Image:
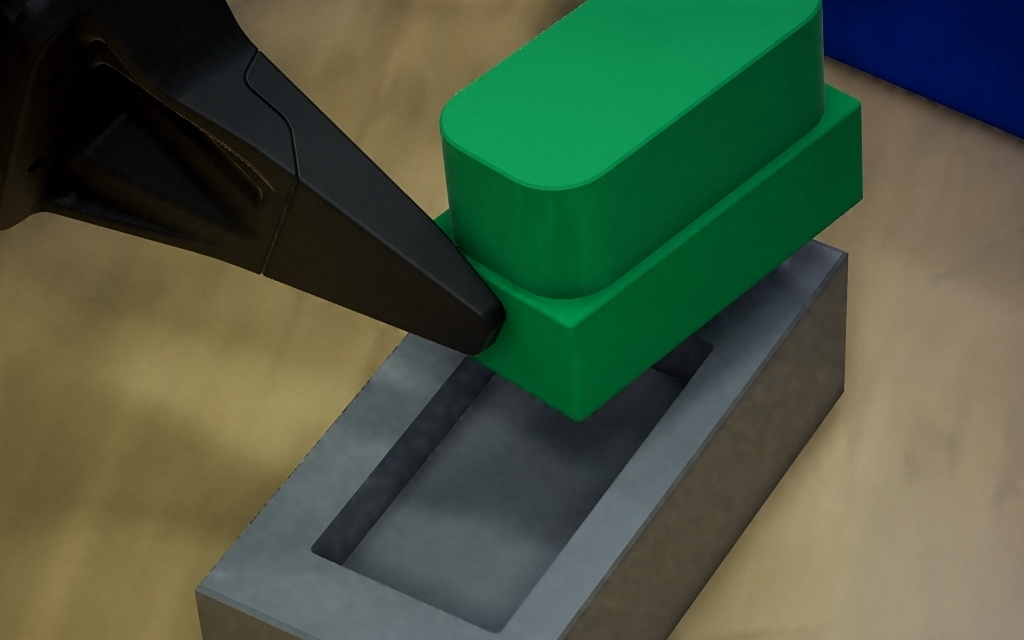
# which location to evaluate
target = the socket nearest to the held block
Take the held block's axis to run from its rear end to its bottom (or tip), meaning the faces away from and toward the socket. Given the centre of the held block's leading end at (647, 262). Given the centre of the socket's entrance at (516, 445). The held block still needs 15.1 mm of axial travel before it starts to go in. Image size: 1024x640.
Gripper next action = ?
Tilt the held block's rear end 3.8° nearer to the camera, pivoting on its bottom. Twist it 12.7° anticlockwise, as seen from its rear end. Move the held block 21 mm to the left and 22 mm nearer to the camera. Then slide it straight in.
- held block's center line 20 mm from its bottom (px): (640, 160)
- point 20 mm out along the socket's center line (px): (510, 353)
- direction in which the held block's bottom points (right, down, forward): [0.08, 0.73, 0.68]
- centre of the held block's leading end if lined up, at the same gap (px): (512, 376)
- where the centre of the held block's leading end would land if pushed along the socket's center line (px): (649, 332)
